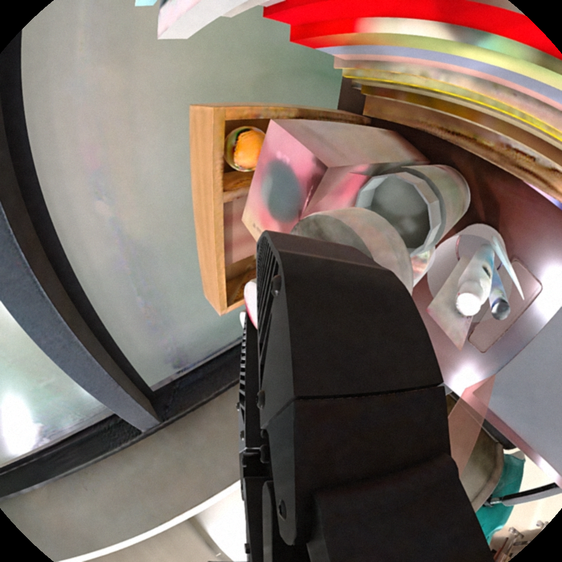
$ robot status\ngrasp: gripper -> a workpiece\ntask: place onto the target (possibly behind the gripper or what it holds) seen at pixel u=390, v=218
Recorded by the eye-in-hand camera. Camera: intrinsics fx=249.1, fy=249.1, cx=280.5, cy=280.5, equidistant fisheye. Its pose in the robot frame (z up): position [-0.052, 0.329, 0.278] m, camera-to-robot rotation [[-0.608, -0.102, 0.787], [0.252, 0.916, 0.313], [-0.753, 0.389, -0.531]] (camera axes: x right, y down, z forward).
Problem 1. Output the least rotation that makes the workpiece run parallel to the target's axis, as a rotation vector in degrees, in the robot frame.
[-7, -3, 0]
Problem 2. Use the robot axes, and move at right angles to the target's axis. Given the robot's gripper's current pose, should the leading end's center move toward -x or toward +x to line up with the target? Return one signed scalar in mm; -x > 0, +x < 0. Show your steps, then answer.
Move toward the bottom of the picture ≈ -15.5 mm, along [-0.42, 0.91, 0.00]
Move further from the camera ≈ -4.7 mm, along [0.91, 0.42, 0.00]
x: -15.5 × -0.42 + -4.7 × 0.91 = 2.2 mm
Answer: -2.2
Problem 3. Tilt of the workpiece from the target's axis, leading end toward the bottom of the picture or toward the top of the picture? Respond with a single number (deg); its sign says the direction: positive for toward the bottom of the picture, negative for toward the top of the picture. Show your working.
Leading end at (356, 271)
50 mm back along its center line: (269, 304)
If it were straight, that would be at (277, 321)
The difference has a component of 19.0 px toward the top of the picture
At about 2.75 px/mm, that's 19.0 / 2.75 = 6.9 mm
Its tail end leans asin(6.9 / 50) = 8° that way, so its leading end points toward the bottom of the picture
Answer: 8
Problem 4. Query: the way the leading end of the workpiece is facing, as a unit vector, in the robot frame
[-0.05, 0.13, -0.99]
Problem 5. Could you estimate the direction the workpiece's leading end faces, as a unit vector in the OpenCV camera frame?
[0.81, -0.26, 0.53]
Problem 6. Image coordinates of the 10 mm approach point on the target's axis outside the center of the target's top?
(383, 221)
